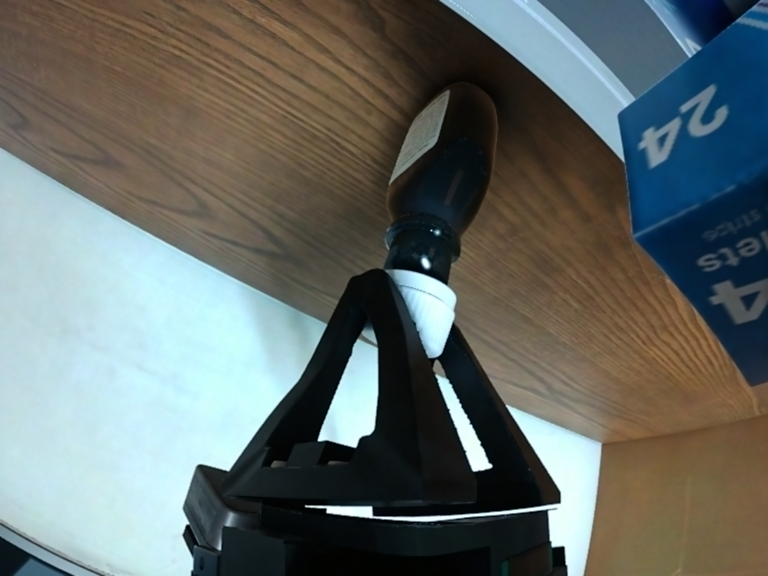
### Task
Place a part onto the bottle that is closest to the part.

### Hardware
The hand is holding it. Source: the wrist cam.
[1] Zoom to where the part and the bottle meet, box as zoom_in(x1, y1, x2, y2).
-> zoom_in(380, 210, 520, 350)
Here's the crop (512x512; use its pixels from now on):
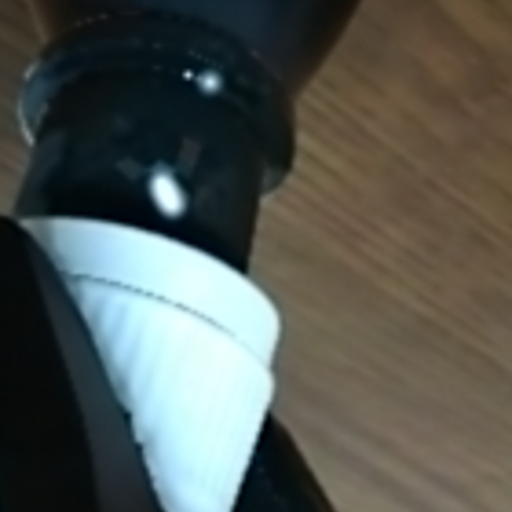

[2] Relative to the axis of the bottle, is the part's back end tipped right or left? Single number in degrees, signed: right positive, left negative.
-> -3.5

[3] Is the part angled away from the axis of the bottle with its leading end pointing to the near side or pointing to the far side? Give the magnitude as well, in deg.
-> 9.9° to the near side

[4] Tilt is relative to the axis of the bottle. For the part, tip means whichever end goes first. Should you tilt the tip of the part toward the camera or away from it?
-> away

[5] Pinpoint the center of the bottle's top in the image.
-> [126, 254]

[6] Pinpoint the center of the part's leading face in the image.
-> [135, 286]

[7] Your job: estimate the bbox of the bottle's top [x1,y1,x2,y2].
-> [9, 180, 246, 318]

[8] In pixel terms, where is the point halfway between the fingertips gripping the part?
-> [95, 323]

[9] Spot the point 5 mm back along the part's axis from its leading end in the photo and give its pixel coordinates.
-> [120, 333]

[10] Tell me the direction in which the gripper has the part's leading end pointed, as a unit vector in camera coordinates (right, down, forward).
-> [0.31, -0.89, 0.33]

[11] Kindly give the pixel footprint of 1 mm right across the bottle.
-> 10.2

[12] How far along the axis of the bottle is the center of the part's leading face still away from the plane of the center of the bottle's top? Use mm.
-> 3.5 mm

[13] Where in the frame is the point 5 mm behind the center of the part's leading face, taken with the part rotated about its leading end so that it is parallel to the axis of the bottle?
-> [124, 330]

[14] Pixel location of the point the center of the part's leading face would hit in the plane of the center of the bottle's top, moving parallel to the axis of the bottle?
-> [142, 256]

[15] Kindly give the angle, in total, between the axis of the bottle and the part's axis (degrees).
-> 10.5
